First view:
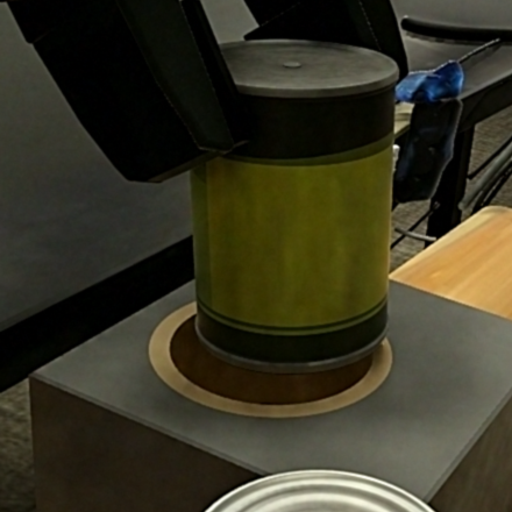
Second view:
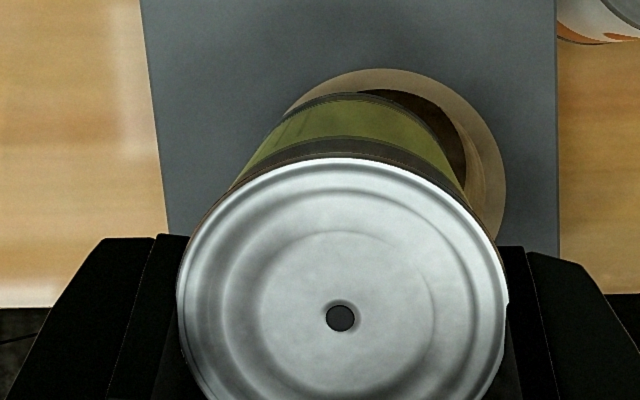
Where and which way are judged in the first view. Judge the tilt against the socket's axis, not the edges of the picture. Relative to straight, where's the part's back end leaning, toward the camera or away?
It's leaning away from the camera.
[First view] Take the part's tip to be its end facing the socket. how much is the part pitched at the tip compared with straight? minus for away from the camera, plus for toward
+2.2°
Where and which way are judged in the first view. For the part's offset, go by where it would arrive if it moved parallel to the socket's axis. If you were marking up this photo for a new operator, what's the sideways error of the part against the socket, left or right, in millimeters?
Right, 4.2 mm
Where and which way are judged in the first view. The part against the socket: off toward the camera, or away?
away
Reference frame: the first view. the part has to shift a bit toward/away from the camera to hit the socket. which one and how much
toward, 4.8 mm
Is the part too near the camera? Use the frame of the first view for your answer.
No
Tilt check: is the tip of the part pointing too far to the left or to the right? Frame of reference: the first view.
right
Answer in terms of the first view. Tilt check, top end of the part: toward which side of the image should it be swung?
Right
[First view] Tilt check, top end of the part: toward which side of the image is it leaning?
Left
